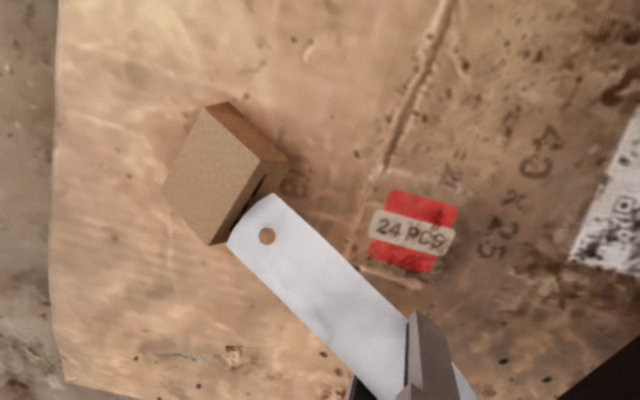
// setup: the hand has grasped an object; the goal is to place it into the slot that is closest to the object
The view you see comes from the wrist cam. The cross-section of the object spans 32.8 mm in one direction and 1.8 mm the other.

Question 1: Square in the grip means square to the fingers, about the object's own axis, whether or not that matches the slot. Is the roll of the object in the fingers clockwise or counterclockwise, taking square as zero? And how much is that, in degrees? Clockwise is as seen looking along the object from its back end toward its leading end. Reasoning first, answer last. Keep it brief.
Across its leading end, its midline runs from (229, 231) to (262, 195)
Square in the fingers, that would run from (234, 231) to (258, 195)
So it's rolled about 22° clockwise
So: Clockwise, 22°
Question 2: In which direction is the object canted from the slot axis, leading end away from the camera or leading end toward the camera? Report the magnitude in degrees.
Toward, 5°
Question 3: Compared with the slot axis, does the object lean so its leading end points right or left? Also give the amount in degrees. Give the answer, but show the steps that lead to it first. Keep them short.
Leading end at (246, 213)
50 mm back along its center line: (324, 290)
If it were straight, that would be at (322, 291)
The difference has a component of 1.7 px right
At about 2.41 px/mm, that's 1.7 / 2.41 = 0.7 mm
Its back end leans asin(0.7 / 50) = 1° that way, so its leading end points left
So: Left, 1°
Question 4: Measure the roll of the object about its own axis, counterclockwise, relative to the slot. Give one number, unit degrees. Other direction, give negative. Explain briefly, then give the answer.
Across its leading end, its midline runs from (229, 231) to (262, 195)
Matched to the slot, that would run from (234, 231) to (258, 195)
So it's rolled about 21° clockwise
So: -21
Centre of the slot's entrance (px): (247, 203)
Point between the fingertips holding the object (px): (394, 358)
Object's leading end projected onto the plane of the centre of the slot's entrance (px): (241, 209)
